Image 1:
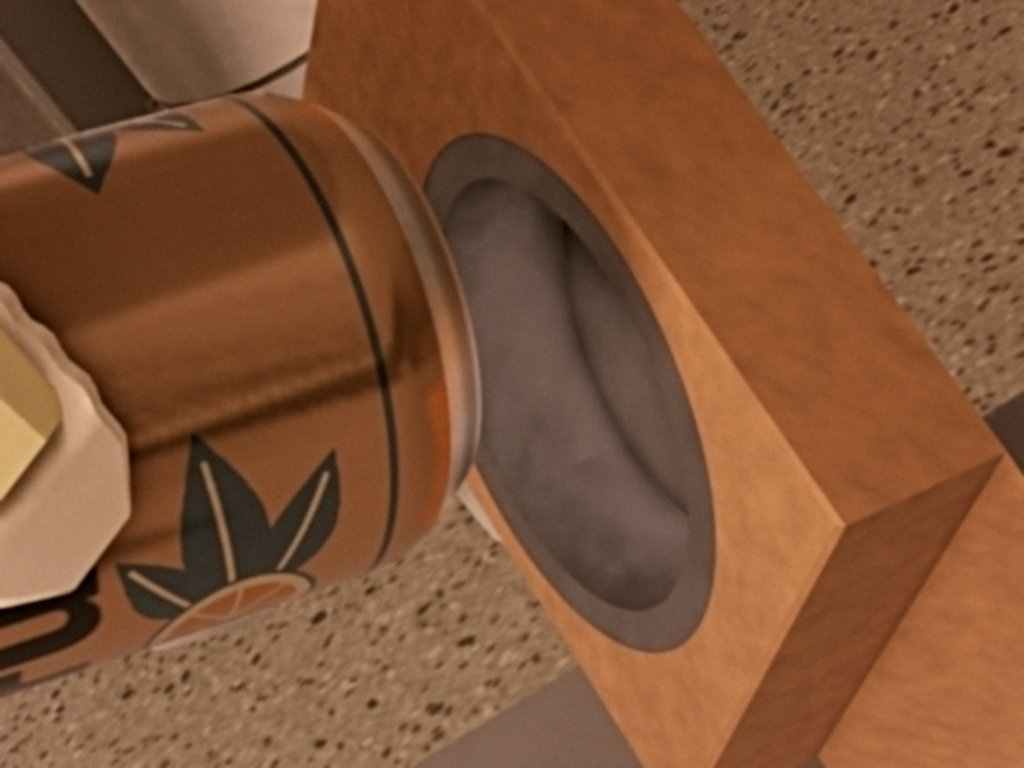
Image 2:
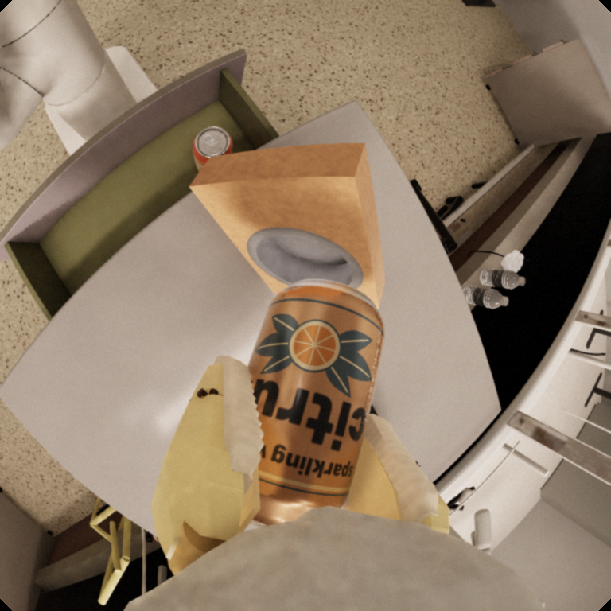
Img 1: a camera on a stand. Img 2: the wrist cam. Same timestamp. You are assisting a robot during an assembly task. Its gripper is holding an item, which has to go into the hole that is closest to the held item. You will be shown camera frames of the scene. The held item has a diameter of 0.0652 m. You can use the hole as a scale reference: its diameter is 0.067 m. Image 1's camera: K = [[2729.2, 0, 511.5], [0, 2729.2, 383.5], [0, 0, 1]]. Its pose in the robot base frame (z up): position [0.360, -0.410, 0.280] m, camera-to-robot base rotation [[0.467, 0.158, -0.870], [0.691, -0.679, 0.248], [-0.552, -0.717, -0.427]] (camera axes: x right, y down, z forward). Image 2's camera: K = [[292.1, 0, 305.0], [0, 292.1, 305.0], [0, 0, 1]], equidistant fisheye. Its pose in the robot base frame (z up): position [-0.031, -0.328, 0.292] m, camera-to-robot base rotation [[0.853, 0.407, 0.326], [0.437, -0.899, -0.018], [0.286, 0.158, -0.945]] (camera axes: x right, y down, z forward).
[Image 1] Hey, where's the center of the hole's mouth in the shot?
[556, 396]

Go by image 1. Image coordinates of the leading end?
[389, 308]

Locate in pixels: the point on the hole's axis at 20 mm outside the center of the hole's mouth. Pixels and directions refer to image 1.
[438, 446]

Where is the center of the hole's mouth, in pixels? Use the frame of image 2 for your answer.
[303, 265]

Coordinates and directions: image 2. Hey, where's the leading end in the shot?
[331, 304]

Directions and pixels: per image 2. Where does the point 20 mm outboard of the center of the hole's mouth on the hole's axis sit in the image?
[294, 292]

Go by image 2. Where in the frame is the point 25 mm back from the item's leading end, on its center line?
[320, 345]

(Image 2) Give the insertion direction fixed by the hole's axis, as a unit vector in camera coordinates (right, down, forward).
[0.29, -0.89, 0.35]

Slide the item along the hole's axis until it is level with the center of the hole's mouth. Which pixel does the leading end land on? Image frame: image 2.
[343, 263]

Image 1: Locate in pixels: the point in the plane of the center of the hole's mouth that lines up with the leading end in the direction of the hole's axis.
[564, 239]

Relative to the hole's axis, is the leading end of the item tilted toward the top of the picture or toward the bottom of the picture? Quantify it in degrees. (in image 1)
4 deg down

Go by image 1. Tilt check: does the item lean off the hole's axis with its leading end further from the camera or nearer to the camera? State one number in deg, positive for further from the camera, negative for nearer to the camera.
1

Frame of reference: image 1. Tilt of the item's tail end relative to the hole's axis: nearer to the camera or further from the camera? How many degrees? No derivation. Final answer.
1 deg nearer

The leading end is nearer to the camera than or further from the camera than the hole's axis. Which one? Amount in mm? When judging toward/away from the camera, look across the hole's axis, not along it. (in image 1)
22.3 mm nearer

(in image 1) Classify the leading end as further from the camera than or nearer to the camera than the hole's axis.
nearer

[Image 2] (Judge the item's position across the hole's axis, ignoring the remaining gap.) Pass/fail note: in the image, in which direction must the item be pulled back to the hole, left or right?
Left

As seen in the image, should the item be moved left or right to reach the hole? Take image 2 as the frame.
Left

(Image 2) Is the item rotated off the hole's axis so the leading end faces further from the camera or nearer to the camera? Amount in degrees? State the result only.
4 deg further

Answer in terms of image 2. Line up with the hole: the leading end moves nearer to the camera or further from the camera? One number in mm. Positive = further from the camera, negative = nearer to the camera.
18.9
